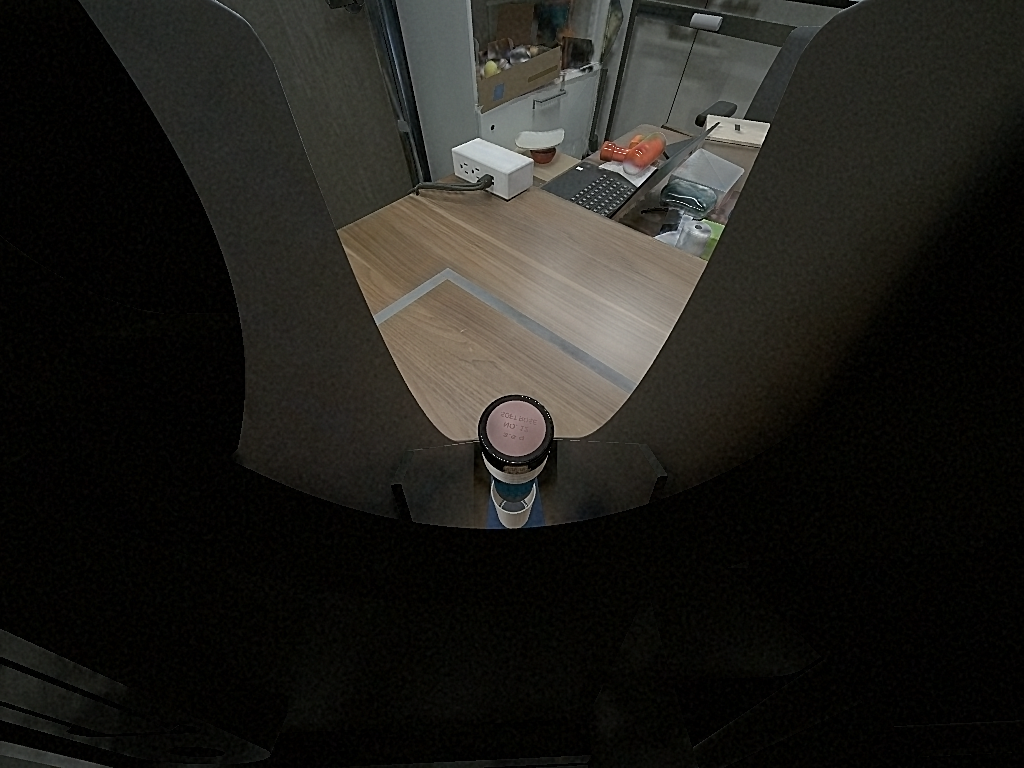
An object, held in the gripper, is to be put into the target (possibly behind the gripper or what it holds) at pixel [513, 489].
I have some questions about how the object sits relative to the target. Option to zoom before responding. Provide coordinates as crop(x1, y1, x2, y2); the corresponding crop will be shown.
crop(430, 410, 560, 540)
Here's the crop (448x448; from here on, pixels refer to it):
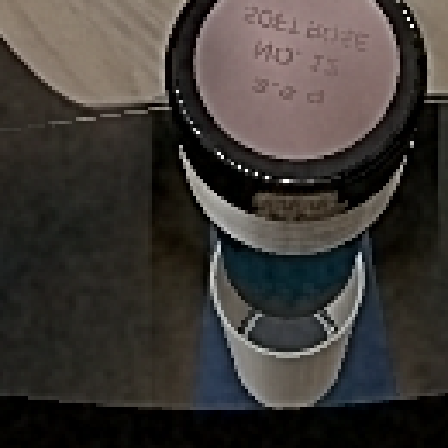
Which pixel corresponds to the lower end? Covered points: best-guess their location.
(288, 249)
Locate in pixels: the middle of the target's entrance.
(287, 274)
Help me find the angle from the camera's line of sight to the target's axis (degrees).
12°
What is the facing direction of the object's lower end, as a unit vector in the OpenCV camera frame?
[0.00, 0.50, 0.87]
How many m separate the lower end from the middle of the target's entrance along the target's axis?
Hard to tell from nearly end-on: probably 0.0020 to 0.0170 m. A look from the side would settle it.
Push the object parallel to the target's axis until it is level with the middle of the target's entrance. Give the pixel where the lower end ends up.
(288, 261)
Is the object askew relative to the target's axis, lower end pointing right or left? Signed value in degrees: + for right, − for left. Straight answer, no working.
-1
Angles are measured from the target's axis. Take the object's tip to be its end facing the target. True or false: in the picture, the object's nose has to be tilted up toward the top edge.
False
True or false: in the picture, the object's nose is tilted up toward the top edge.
True
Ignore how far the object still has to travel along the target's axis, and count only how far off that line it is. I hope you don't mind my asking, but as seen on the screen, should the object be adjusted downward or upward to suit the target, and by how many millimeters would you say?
Downward, 1.6 mm
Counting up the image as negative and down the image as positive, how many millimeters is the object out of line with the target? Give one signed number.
-1.6 mm
